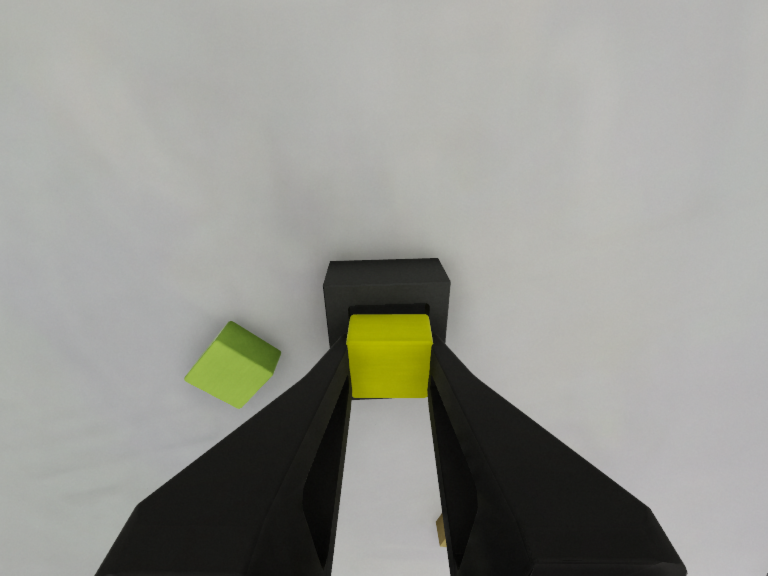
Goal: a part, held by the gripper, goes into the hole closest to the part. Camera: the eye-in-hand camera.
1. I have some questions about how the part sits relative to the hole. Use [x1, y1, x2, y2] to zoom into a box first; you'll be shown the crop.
[310, 260, 470, 420]
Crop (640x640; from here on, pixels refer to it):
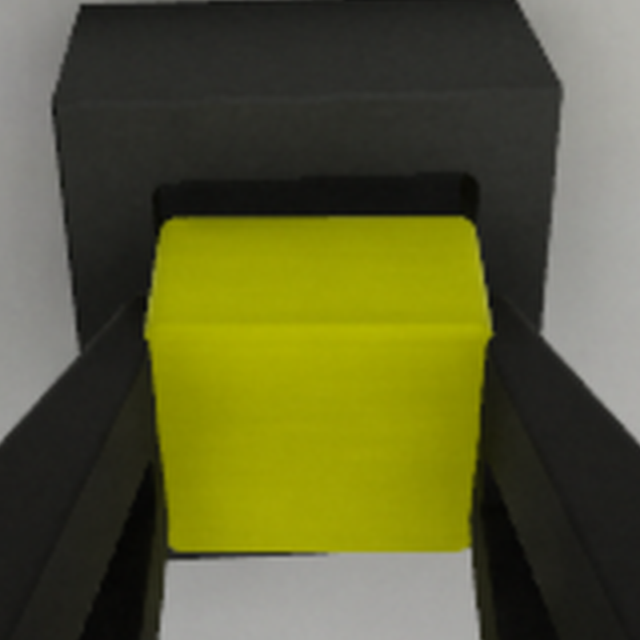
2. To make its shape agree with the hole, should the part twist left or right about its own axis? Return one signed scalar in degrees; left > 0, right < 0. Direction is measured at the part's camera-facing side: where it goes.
-0.1
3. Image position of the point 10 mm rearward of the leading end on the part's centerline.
(318, 408)
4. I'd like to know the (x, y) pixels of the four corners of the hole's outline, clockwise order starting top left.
(150, 182), (480, 171), (465, 430), (170, 442)
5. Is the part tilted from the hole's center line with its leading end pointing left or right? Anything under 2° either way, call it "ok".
right
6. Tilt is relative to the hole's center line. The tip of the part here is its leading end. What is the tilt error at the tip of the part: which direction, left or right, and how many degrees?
Right, 3.7°
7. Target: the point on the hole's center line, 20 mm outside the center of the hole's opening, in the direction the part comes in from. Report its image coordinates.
(331, 456)
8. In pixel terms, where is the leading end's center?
(318, 329)
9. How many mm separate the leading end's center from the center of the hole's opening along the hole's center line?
3 mm
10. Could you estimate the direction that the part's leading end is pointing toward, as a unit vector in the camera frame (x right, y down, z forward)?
[0.01, -0.56, 0.83]
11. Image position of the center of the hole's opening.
(317, 314)
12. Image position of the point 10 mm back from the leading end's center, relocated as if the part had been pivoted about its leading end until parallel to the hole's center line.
(324, 397)
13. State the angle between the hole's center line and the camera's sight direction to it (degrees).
35.7°
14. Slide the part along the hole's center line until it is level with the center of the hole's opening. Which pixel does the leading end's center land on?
(316, 313)
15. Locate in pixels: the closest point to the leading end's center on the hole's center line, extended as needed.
(318, 329)
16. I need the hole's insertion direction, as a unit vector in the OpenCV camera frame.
[-0.04, -0.45, 0.89]
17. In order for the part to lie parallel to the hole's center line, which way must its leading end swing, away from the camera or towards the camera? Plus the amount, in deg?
away, 7.2°
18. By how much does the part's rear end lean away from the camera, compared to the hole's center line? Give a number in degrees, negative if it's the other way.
7.2
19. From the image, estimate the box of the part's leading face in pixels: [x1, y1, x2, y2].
[159, 211, 476, 431]
